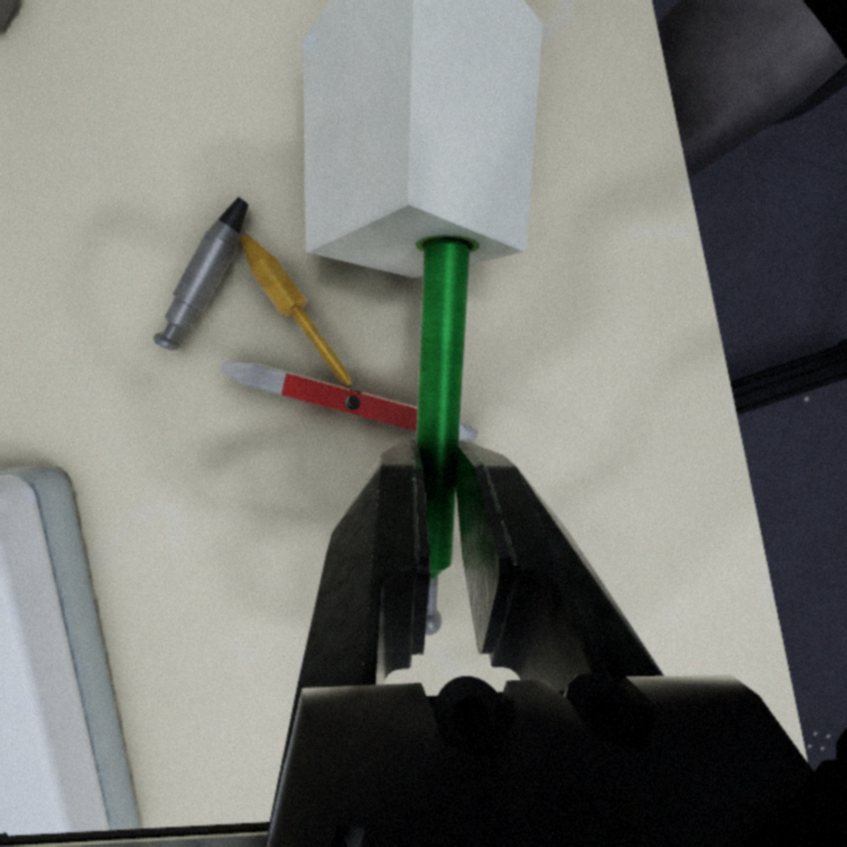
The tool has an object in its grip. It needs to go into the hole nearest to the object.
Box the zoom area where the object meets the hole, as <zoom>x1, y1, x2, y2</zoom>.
<zoom>310, 190, 530, 410</zoom>
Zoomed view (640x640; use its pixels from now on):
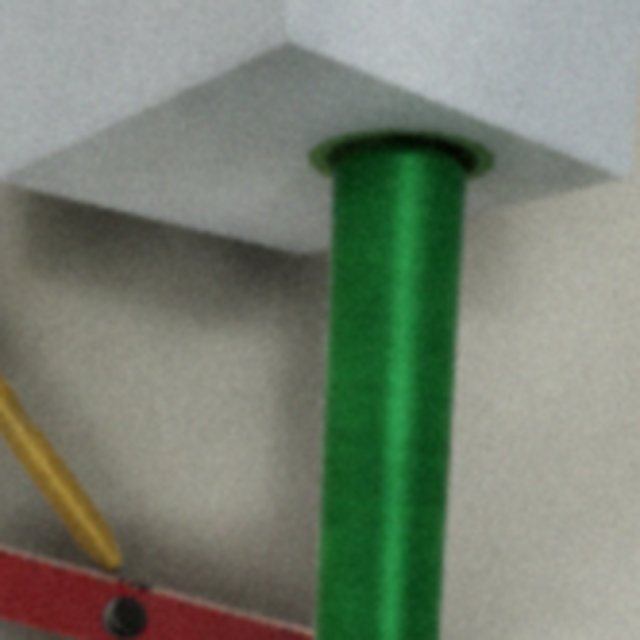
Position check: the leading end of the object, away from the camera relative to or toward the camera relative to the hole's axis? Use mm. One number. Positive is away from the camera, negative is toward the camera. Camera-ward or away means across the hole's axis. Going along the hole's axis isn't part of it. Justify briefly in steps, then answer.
Leading end at (400, 163), hole at (400, 161)
Gap along the axis ≈ 1.0 mm
Pushed straight in, it lands at (400, 152)
Its miss has a component of 9.4 px toward the camera
Scale that way ≈ 3.63 px/mm
Offset = 9.4 / 3.63 = 2.6 mm
Answer: -2.6
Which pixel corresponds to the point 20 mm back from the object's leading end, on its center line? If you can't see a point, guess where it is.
(388, 393)
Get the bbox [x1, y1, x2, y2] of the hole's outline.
[324, 135, 478, 185]
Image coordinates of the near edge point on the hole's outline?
(402, 135)
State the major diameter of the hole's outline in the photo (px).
154
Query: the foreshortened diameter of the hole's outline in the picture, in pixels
50
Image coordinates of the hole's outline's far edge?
(399, 185)
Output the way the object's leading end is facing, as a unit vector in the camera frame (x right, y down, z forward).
[0.04, -0.99, -0.14]
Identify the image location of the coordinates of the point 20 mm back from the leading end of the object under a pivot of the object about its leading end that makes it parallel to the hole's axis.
(390, 394)
